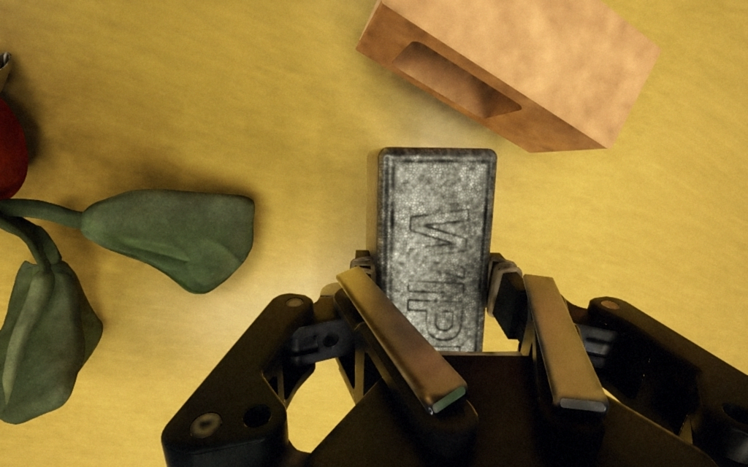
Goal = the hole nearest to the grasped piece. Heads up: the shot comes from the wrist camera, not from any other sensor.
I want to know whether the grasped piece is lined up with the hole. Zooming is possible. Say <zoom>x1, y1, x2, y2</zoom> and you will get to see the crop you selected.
<zoom>260, 0, 690, 430</zoom>
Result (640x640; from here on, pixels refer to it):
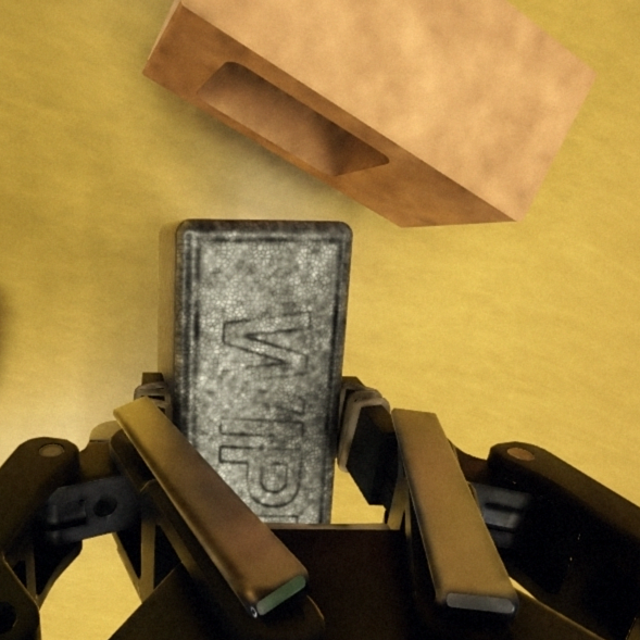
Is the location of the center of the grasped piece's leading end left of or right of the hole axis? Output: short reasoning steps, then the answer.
Leading end at (251, 220), hole at (288, 126)
Gap along the axis ≈ 28.2 mm
Pushed straight in, it lands at (294, 129)
Its miss has a component of 6.2 px right
Scale that way ≈ 3.51 px/mm
Offset = 6.2 / 3.51 = 1.8 mm
Answer: right
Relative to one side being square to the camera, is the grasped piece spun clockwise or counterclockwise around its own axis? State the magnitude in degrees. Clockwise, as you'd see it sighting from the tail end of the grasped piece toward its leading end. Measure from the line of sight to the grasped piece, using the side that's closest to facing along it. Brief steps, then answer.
Across its leading end, its midline runs from (169, 219) to (327, 221)
Square to the camera, that would run from (169, 220) to (337, 220)
So it's rolled about 20° clockwise
Answer: 20° clockwise
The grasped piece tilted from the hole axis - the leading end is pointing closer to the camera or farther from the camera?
closer
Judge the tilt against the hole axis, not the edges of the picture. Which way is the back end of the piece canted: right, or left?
It's canted right.
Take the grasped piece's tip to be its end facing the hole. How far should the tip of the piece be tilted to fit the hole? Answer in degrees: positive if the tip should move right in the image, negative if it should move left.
+24°
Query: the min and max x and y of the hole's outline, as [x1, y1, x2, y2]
[193, 56, 396, 177]
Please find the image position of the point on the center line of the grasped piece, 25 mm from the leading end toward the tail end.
(248, 306)
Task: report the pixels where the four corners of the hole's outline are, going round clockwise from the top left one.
(229, 56), (396, 161), (331, 177), (193, 95)
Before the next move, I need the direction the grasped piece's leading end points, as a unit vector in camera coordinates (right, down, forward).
[0.01, -0.98, -0.20]
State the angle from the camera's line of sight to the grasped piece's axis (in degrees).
88
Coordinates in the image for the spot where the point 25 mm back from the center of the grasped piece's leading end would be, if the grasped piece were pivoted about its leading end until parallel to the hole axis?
(214, 299)
